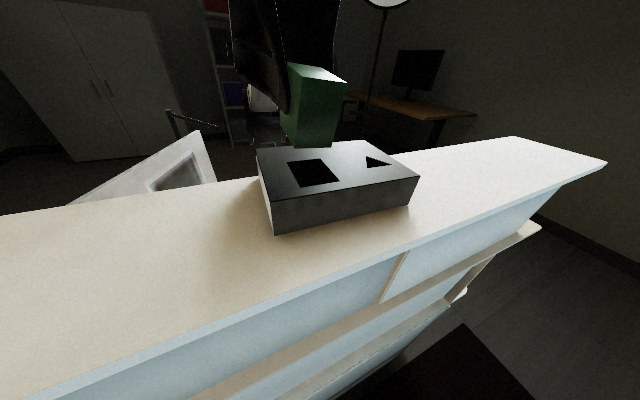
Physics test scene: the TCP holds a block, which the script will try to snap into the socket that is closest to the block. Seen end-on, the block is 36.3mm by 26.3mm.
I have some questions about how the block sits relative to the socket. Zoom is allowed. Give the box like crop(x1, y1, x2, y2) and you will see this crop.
crop(230, 50, 400, 220)
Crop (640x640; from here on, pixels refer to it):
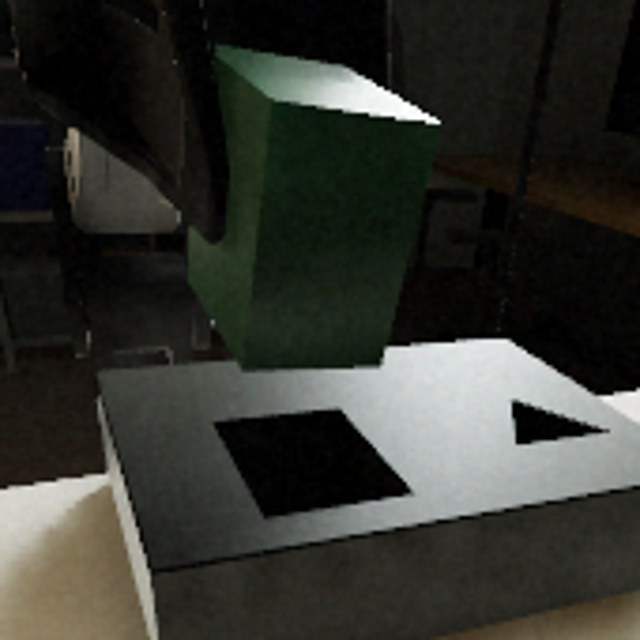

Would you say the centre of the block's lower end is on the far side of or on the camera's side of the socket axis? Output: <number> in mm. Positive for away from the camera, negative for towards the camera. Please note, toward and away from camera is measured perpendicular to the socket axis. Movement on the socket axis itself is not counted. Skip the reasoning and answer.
7

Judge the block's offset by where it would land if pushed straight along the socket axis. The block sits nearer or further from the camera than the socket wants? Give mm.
Further, 7 mm.

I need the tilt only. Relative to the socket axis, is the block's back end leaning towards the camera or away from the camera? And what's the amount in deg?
Towards, 6 deg

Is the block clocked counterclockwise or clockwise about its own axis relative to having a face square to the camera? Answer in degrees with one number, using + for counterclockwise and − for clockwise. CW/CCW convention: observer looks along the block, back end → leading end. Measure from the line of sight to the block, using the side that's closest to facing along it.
23

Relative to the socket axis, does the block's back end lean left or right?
Right

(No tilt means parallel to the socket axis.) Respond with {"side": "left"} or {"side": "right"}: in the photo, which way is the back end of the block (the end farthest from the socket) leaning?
{"side": "right"}

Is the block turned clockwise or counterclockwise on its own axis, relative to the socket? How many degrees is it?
Counterclockwise, 3 deg

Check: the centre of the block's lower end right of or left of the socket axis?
Left

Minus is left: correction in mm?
6 mm
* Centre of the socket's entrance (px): (306, 455)
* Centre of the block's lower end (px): (279, 321)
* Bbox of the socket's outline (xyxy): [211, 407, 415, 518]
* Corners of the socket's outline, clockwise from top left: (211, 421), (339, 407), (415, 494), (264, 518)
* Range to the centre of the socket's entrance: 14.4 cm
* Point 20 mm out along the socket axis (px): (310, 360)
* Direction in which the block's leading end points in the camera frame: [-0.19, 0.72, 0.67]
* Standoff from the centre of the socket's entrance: 25 mm
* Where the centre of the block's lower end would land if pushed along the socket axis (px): (278, 438)
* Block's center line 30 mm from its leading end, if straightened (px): (281, 138)
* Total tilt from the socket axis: 9 deg
